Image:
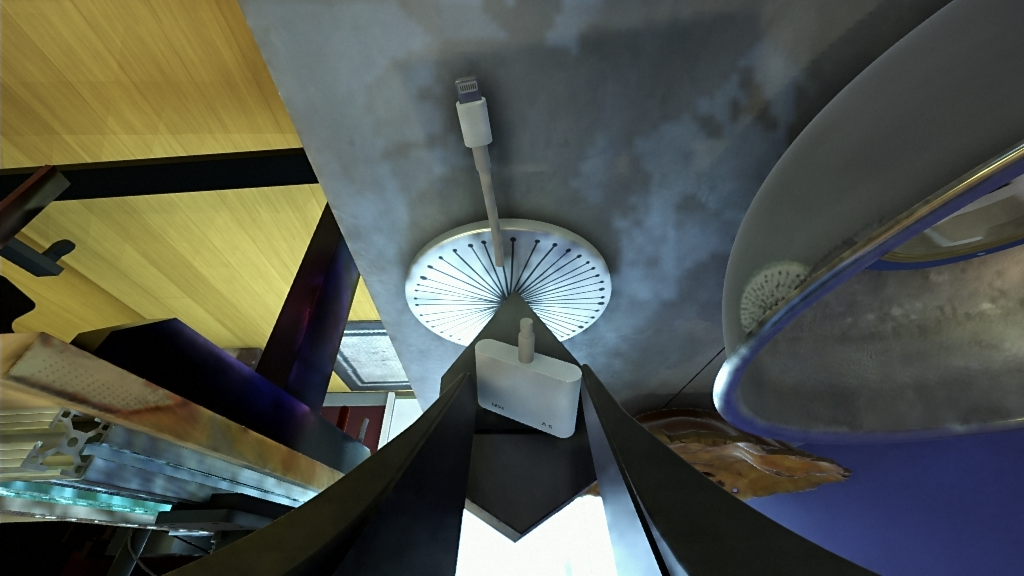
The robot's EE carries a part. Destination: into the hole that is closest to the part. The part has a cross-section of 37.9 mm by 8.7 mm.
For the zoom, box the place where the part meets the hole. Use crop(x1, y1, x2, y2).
crop(400, 300, 590, 490)
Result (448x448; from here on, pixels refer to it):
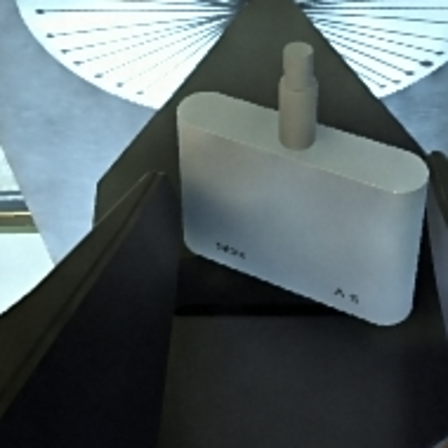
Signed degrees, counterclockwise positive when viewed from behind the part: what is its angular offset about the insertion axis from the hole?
-27
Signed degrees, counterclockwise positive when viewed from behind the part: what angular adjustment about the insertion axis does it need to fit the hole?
+27
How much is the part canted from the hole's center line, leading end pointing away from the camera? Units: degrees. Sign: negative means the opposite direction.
-22
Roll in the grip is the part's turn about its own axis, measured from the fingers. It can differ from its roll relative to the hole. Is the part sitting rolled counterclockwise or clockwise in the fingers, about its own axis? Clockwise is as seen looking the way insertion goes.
clockwise
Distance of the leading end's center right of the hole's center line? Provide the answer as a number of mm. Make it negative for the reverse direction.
1.7
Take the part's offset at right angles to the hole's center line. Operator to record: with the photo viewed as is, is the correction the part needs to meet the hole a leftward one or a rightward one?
Leftward
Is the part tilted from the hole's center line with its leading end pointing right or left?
right
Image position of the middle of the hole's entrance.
[279, 286]
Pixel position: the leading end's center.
[293, 267]
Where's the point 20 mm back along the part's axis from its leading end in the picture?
[296, 170]
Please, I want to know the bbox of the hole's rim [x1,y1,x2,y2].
[158, 256, 398, 316]
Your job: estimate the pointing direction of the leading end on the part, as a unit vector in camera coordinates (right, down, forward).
[-0.01, 0.87, 0.49]
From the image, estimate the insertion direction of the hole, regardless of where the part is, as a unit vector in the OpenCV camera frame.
[-0.04, 0.61, 0.79]
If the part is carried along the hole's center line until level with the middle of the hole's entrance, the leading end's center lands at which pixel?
[290, 281]
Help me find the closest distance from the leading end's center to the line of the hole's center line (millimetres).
2.0
